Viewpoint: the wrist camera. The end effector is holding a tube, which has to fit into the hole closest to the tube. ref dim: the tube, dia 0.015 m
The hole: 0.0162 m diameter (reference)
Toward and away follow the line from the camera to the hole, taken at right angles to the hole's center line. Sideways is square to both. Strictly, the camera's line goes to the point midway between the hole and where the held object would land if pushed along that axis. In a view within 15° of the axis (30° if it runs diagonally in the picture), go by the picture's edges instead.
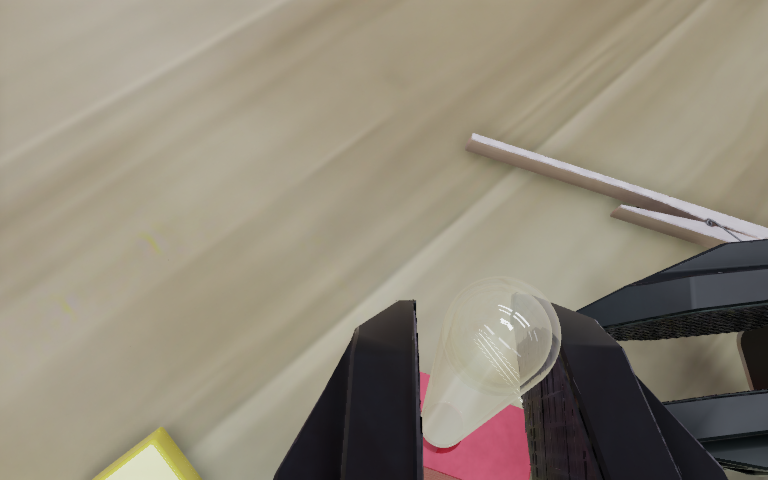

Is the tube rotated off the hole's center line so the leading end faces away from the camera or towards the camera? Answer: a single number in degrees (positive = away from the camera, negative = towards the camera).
+14
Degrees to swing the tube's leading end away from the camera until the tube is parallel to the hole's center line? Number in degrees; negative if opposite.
-14
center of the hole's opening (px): (439, 427)
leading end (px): (442, 423)
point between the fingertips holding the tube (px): (474, 287)
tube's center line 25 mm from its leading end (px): (447, 417)
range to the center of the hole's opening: 22.4 cm
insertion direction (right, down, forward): [-0.20, 0.39, 0.90]
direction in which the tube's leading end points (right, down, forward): [0.04, 0.33, 0.94]
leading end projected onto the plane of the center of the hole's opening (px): (439, 425)
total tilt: 14 deg
